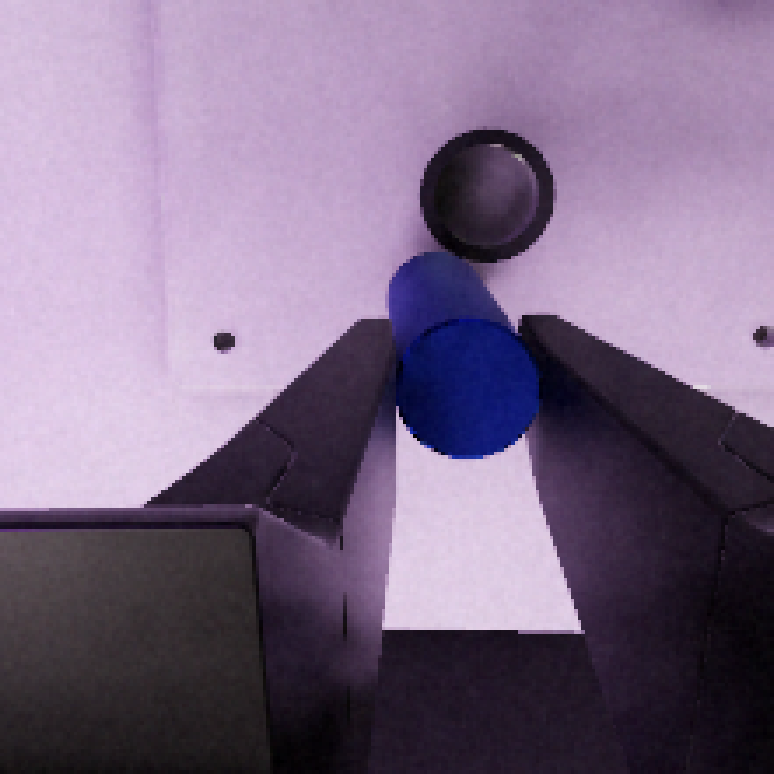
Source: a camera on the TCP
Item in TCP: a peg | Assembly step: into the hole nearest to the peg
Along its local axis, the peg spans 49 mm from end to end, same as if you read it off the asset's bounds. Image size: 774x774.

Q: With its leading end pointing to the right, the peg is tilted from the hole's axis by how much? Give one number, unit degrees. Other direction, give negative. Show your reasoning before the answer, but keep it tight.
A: Leading end at (435, 299)
30 mm back along its center line: (452, 345)
If it were straight, that would be at (444, 336)
The difference has a component of 7.9 px to the right
At about 7.7 px/mm, that's 7.9 / 7.7 = 1.0 mm
Its rear end leans asin(1.0 / 30) = 2° that way, so its leading end points to the left
So: -2
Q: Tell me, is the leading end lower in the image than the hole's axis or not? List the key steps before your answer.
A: Leading end at (435, 299), hole at (487, 195)
Gap along the axis ≈ 2.8 mm
Pushed straight in, it lands at (434, 296)
Its miss has a component of 100.9 px toward the bottom of the picture
Scale that way ≈ 5.96 px/mm
Offset = 100.9 / 5.96 = 16.9 mm
So: Yes
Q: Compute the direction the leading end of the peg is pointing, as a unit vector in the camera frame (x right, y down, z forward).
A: [0.04, -0.14, 0.99]
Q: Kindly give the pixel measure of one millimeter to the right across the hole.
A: 6.1
